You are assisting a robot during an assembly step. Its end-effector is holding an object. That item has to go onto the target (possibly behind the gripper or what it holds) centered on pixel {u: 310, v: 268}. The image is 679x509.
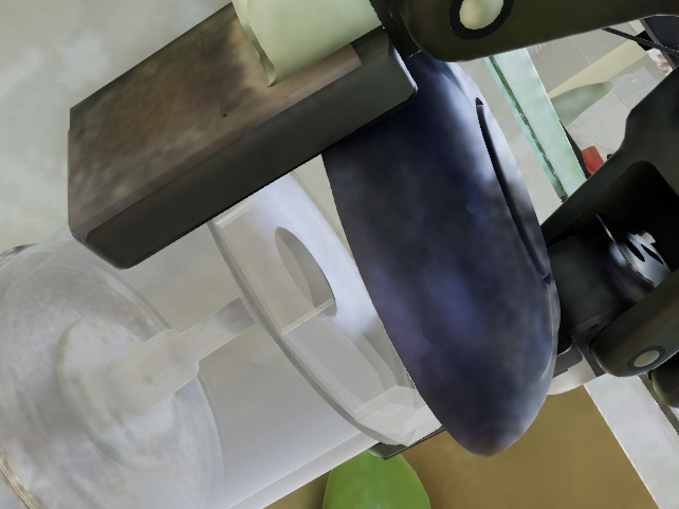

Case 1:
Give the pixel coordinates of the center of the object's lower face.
(413, 227)
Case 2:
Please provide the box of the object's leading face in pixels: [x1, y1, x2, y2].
[300, 14, 497, 458]
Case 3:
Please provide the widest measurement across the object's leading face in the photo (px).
473
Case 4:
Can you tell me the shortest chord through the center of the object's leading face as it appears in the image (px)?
118
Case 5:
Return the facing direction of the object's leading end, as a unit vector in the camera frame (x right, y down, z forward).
[-0.89, 0.34, 0.30]
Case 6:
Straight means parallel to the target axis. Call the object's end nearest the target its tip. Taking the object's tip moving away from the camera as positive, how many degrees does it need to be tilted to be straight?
-6.8°
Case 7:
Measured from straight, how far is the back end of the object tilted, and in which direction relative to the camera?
6.8°, toward the camera
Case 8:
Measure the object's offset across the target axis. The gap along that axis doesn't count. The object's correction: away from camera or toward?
Away from the camera.
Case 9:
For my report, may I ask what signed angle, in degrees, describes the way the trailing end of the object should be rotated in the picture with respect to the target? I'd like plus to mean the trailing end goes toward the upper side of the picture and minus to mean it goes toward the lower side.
+12.5°
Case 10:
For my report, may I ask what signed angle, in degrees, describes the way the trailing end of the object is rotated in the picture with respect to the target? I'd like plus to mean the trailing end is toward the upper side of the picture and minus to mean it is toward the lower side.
-12.5°
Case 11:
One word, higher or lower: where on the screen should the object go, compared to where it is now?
higher
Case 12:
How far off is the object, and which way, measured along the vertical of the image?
2.9 mm toward the bottom
